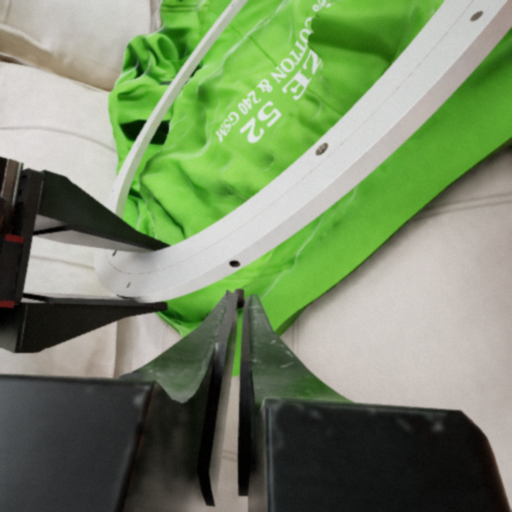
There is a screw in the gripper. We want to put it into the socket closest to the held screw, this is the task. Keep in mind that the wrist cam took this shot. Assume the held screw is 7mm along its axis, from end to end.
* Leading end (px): [239, 292]
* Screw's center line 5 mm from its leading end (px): [239, 301]
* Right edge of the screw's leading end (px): [244, 292]
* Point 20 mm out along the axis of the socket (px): [229, 306]
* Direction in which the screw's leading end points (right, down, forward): [-0.02, -0.63, 0.77]
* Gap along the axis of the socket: 9.1 mm
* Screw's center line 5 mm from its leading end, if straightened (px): [238, 302]
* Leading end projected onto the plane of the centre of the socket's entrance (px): [241, 273]
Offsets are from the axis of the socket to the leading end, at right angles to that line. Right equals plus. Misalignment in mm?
3.0 mm
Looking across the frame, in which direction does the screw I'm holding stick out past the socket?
To the right.
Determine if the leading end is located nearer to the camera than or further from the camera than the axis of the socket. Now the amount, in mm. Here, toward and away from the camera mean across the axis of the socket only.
Further, 6.1 mm
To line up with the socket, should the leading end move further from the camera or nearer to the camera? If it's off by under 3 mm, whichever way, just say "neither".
Nearer
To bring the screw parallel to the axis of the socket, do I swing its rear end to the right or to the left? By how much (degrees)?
Left, 3°
